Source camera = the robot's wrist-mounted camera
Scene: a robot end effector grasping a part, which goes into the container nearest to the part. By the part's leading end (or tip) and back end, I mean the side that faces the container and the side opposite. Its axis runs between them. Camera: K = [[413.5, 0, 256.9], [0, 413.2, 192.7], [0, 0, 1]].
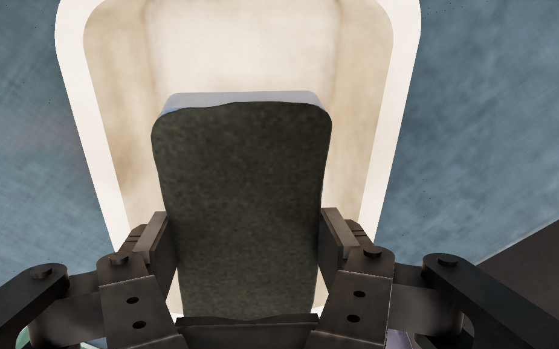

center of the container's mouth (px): (244, 196)
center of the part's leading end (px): (246, 217)
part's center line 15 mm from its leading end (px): (246, 240)
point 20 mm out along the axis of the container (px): (244, 229)
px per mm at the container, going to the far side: 1.9
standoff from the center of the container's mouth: 6.8 mm
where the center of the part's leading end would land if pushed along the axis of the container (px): (246, 206)
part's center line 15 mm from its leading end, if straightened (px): (246, 243)
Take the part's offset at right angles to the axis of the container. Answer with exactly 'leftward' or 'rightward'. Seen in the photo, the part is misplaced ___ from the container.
rightward
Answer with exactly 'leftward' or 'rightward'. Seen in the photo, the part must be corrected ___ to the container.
leftward
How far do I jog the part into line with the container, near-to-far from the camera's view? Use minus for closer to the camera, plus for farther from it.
-5.5 mm
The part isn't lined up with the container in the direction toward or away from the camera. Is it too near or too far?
Too far
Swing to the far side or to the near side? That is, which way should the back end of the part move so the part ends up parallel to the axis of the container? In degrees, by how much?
5 deg to the far side
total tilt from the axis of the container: 5 deg
